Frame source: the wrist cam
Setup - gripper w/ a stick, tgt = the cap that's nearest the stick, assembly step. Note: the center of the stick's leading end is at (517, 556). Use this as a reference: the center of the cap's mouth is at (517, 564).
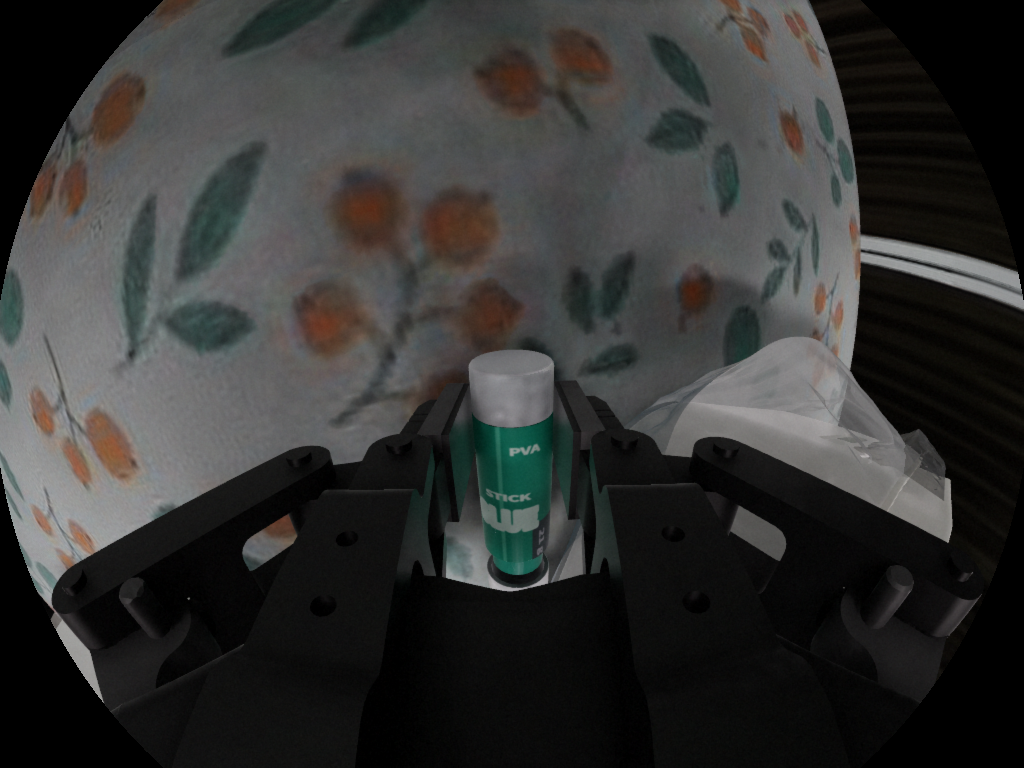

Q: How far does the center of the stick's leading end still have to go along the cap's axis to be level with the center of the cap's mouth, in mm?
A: 3 mm
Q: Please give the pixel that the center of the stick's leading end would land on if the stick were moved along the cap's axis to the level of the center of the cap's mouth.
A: (517, 560)
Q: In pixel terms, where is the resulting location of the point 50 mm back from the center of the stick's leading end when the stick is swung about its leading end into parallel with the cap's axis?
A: (513, 449)
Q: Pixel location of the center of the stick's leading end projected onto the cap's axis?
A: (517, 559)
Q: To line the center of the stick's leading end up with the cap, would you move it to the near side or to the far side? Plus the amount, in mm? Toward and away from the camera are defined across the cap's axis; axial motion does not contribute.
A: near side, 2 mm
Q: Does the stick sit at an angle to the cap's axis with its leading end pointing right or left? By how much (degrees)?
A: 0°
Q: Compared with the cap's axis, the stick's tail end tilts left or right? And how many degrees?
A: 0°
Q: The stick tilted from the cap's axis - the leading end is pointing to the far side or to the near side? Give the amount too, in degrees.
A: far side, 1°
